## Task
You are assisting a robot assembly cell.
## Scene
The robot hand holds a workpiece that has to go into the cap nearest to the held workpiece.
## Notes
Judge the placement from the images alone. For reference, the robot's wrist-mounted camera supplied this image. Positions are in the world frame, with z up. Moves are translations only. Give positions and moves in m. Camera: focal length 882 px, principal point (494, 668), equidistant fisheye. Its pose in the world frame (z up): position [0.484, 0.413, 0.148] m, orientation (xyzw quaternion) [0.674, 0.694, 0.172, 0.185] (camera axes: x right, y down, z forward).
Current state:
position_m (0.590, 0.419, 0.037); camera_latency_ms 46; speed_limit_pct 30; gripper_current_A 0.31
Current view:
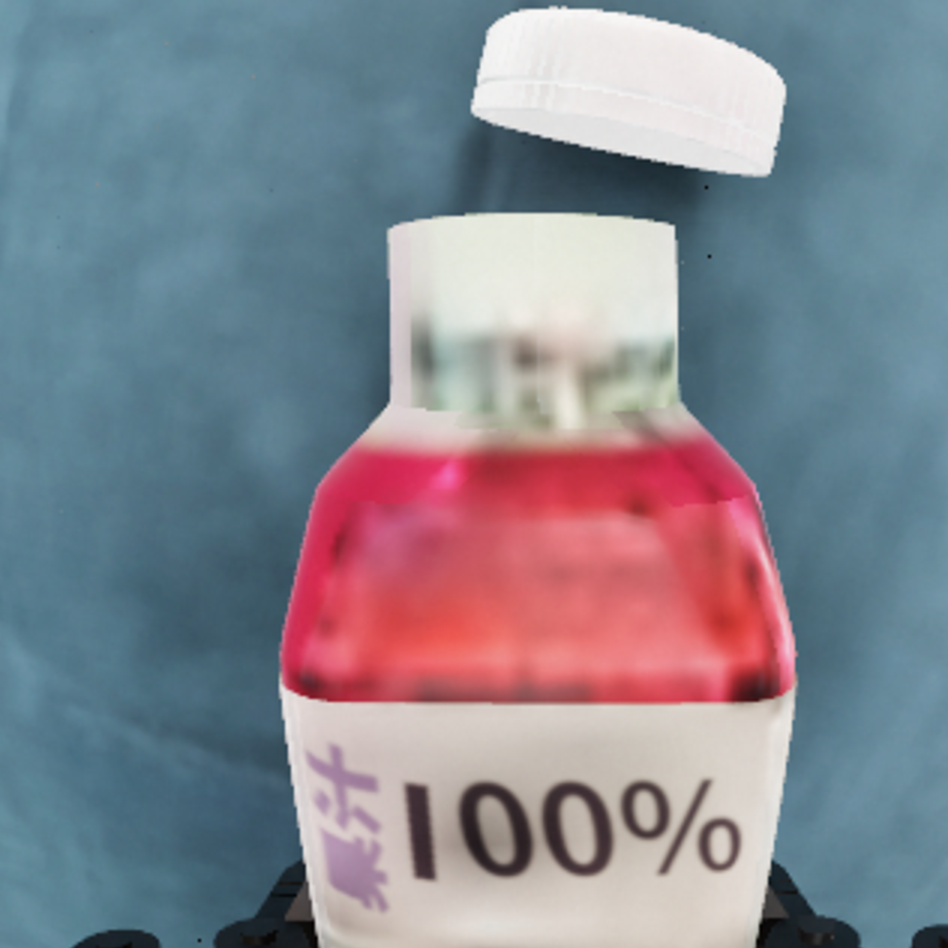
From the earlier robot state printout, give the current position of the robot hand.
(0.590, 0.419, 0.037)

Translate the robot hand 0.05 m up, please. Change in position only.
(0.000, 0.000, 0.050)
